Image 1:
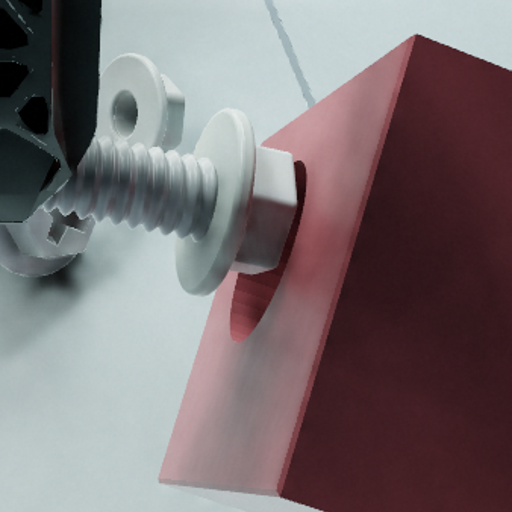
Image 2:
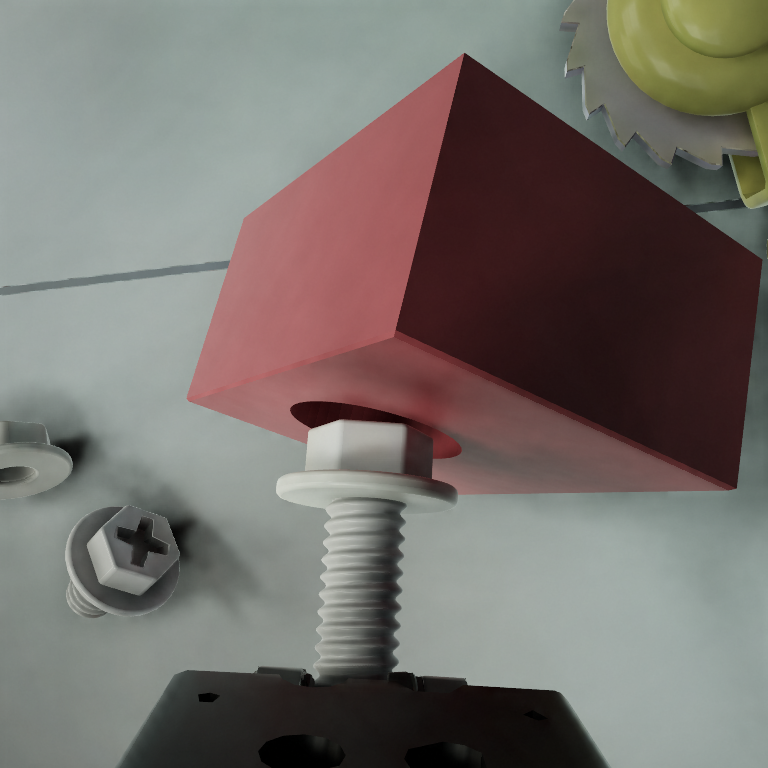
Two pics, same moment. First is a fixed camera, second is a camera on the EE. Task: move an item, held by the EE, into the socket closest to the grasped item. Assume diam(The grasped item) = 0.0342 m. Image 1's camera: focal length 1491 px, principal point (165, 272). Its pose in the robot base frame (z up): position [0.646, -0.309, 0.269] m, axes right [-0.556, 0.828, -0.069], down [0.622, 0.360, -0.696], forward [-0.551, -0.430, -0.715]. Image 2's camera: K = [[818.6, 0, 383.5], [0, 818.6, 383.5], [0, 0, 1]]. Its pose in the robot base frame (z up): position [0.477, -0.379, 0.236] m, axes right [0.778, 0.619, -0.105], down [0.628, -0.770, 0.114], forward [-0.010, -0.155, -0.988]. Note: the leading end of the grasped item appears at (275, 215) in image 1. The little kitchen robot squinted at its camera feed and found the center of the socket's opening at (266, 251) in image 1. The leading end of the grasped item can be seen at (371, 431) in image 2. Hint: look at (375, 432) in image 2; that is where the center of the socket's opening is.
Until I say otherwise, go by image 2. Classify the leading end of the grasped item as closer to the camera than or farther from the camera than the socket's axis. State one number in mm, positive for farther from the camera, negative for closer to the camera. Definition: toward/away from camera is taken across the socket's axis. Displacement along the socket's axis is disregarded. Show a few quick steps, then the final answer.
Image 2: leading end at (371, 431), socket at (375, 432)
Image 1: leading end at (275, 215), socket at (266, 251)
Let g be the gap along the axis, d the offset away from image 2's camera, and s the offset to the right in image 2
s ≈ -0.8 mm
In image 2 it looks 0.0 mm out along the axis: 0.97 g + 0.23 d = 0.0
In image 1 it looks -6.6 mm across the axis (down is positive): 0.66 d + 0.75 s = -6.6
Solving: g = 2.2 mm, d = -9.1 mm
=> -9.1
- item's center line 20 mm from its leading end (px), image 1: (171, 193)
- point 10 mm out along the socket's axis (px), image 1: (217, 233)
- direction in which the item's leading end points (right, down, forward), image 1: [0.94, 0.18, 0.27]
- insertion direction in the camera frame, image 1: [0.93, 0.33, 0.17]
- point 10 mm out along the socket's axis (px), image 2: (363, 479)
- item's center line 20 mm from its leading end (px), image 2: (364, 536)
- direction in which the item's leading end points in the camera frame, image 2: [0.06, -0.96, 0.27]
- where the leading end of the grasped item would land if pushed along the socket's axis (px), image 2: (374, 420)
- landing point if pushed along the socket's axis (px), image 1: (286, 219)

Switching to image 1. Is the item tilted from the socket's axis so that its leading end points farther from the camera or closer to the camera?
farther
